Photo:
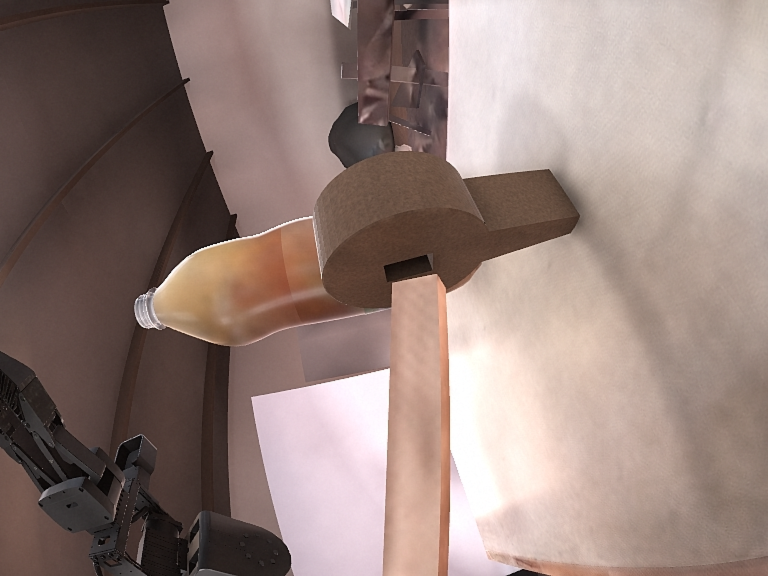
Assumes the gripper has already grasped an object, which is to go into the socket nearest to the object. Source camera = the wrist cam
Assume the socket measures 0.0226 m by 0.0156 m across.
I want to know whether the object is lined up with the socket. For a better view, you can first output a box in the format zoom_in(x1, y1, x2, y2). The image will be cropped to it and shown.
zoom_in(300, 170, 570, 440)
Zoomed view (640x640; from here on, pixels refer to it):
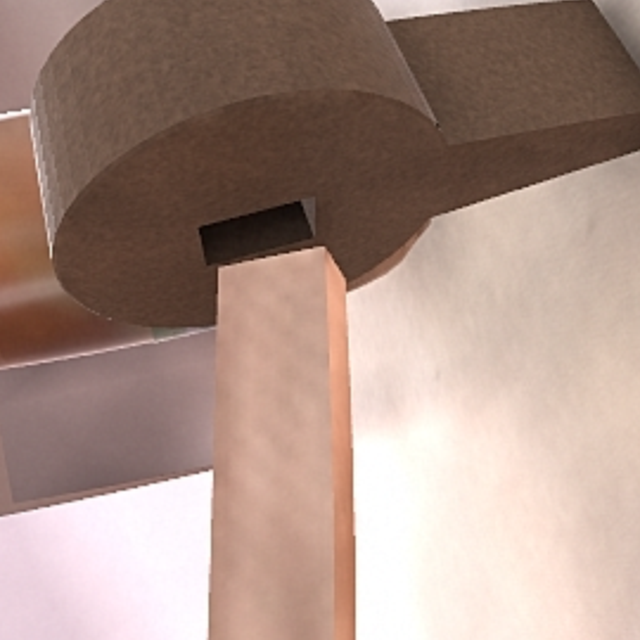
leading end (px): (282, 273)
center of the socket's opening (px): (259, 232)
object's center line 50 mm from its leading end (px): (284, 564)
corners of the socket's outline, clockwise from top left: (198, 227), (315, 196), (314, 237), (206, 266)
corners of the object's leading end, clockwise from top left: (218, 267), (324, 246), (345, 279), (245, 297)
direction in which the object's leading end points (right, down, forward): [0.03, -0.87, 0.48]
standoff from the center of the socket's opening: 15.2 mm
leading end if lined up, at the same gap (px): (280, 300)
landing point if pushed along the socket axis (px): (259, 201)
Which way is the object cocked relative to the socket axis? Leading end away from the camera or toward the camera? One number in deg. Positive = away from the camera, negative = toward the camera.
4
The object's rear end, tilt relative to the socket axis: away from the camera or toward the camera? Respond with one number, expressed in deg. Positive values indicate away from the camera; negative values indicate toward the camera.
-4
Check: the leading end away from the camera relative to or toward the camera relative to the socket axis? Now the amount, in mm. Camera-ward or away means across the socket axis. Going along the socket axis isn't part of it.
toward, 10.8 mm
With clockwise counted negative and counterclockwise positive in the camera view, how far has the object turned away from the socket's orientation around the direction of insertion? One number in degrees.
+19°
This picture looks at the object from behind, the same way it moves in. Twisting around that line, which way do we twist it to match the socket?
Clockwise.
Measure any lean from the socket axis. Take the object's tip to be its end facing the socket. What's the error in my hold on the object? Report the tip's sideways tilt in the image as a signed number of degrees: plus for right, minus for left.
15°
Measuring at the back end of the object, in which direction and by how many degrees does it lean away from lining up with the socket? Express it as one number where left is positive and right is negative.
+15°
